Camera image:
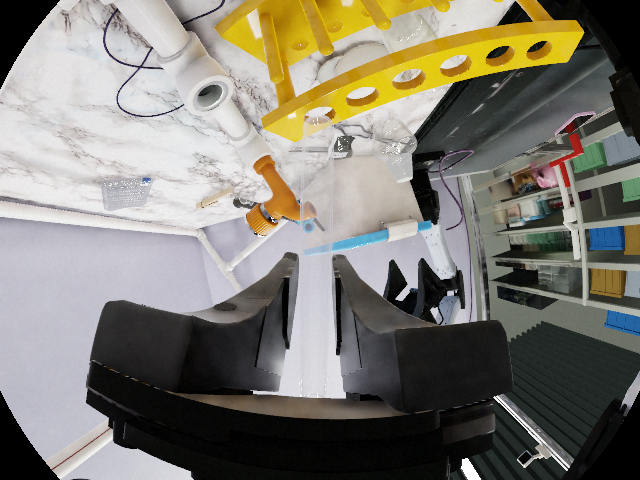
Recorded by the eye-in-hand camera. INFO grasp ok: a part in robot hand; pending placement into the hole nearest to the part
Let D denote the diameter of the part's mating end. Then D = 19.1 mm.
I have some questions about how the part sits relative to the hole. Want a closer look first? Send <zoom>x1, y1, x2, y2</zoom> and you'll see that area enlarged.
<zoom>240, 60, 400, 220</zoom>
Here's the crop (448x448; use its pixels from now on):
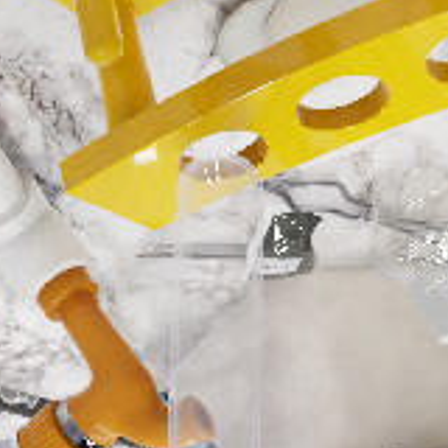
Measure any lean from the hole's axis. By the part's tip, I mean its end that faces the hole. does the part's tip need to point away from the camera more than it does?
yes
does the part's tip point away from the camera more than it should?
no
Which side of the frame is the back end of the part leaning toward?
Left
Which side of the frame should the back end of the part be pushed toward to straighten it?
Right
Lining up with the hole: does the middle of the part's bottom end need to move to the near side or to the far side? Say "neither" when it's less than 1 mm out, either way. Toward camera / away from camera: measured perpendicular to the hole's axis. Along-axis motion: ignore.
far side
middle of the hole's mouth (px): [223, 157]
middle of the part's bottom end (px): [220, 155]
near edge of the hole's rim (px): [217, 134]
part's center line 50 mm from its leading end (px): [215, 368]
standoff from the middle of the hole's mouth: 5 mm
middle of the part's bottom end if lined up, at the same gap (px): [228, 172]
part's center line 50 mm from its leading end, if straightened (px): [272, 358]
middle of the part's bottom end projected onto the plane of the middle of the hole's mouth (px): [216, 139]
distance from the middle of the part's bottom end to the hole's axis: 9 mm
